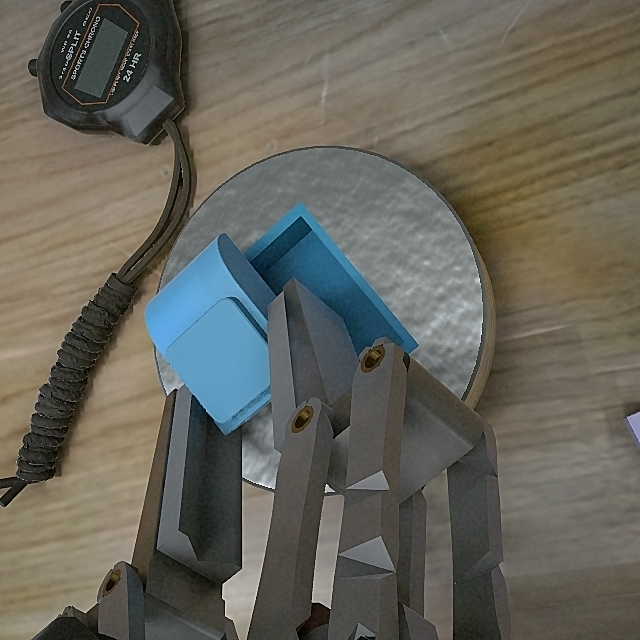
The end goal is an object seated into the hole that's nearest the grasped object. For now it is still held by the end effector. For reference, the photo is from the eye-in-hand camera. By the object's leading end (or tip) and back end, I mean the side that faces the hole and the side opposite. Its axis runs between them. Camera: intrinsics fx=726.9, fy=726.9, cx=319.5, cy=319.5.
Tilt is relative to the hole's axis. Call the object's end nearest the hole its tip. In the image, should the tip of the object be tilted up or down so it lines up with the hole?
down
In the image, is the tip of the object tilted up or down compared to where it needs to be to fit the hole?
up
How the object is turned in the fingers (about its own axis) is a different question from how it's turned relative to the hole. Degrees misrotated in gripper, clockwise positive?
+2°
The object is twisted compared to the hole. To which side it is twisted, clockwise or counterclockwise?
Clockwise
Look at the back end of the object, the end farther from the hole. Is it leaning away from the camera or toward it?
Toward it
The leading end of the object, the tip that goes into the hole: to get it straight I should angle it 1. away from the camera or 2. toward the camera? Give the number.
2
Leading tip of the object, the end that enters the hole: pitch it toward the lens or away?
Toward the lens
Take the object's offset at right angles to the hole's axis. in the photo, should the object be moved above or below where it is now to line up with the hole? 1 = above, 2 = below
1
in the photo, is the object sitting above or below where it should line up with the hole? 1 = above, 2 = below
2
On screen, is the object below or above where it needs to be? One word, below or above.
below
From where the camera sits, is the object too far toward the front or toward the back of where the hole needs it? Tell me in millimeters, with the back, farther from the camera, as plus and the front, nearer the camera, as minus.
+15 mm
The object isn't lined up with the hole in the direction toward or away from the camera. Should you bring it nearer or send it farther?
Nearer
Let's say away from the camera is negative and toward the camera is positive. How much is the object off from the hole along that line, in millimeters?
-15 mm
